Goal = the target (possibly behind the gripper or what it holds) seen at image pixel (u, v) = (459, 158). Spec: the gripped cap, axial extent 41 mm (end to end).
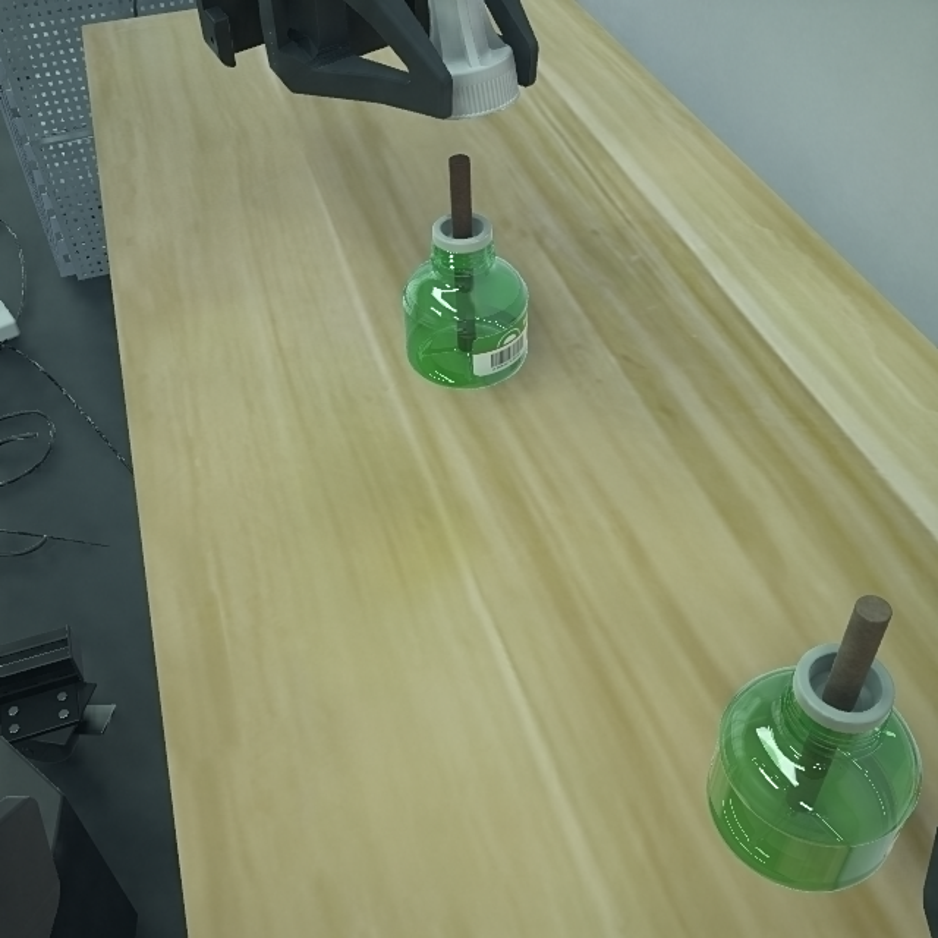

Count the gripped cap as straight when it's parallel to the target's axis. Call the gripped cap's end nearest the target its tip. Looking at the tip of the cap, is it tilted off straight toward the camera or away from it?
Toward
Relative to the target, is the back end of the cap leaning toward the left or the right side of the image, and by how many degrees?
Toward the left side, 8 degrees
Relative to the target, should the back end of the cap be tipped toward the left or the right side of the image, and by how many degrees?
Toward the right side, 8 degrees
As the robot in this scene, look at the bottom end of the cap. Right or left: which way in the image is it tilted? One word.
right
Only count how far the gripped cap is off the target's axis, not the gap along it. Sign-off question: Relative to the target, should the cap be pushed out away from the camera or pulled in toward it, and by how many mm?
Out away from the camera, 8.7 mm
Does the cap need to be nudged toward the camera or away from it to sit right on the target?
Away from it
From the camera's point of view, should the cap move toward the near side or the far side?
Toward the far side.
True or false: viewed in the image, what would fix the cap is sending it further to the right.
False
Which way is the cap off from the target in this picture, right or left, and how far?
Right, 5.1 mm
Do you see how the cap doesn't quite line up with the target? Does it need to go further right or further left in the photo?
It needs to go further left.
